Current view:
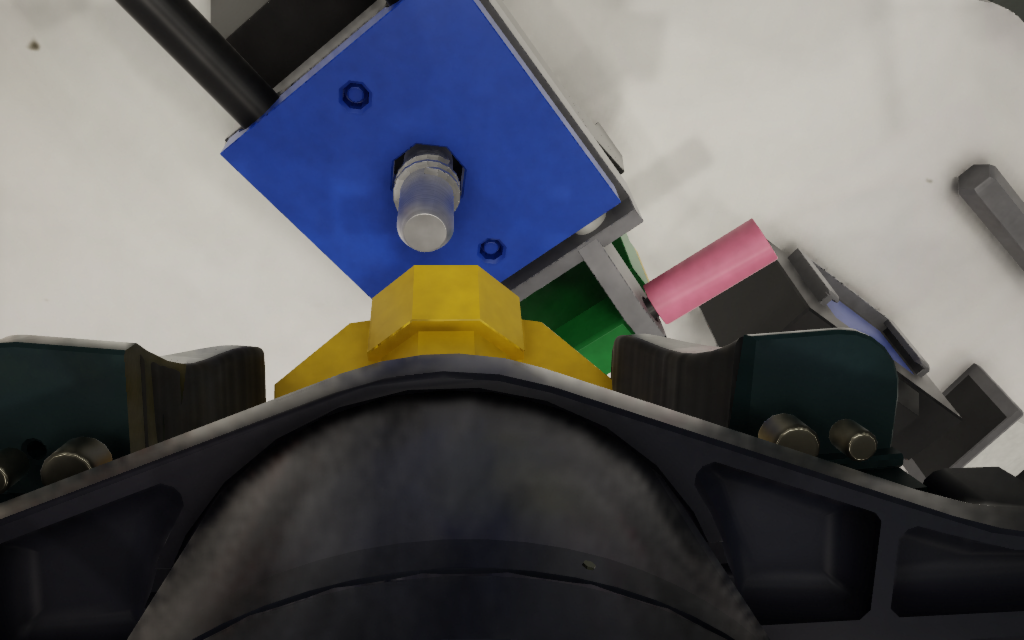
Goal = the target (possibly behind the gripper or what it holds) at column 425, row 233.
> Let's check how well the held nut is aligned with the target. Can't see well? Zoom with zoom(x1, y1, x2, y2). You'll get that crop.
zoom(330, 170, 590, 430)
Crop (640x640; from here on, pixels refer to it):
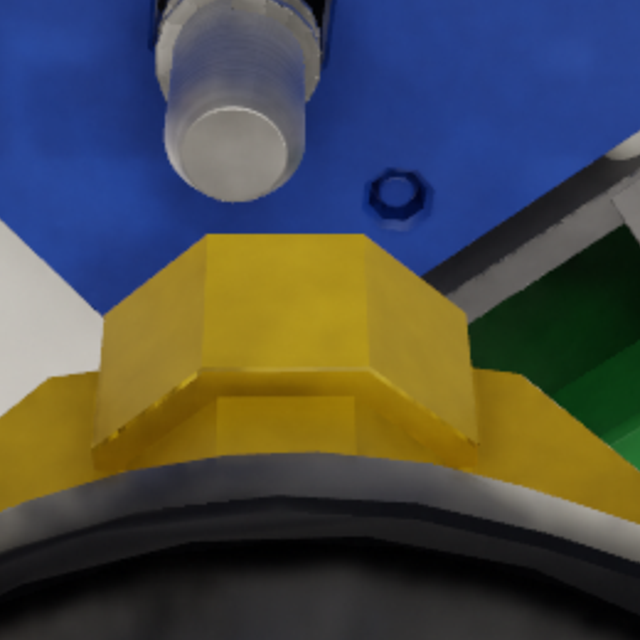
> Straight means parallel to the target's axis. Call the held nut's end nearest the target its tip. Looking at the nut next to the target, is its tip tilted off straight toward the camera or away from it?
Its tip is tilted off toward the camera.
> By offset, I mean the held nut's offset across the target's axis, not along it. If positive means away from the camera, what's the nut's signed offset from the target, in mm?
+2.4 mm
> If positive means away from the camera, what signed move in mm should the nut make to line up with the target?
-2.4 mm
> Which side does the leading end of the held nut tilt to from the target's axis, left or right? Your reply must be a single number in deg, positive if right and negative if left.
-0.3
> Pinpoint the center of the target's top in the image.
[234, 156]
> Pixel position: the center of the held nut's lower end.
[287, 362]
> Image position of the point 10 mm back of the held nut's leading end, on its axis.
[287, 437]
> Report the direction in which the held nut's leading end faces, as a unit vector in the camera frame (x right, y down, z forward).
[-0.06, -0.71, 0.71]
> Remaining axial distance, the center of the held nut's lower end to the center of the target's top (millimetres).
37.0 mm
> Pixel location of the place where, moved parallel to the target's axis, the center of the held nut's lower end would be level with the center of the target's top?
[286, 176]
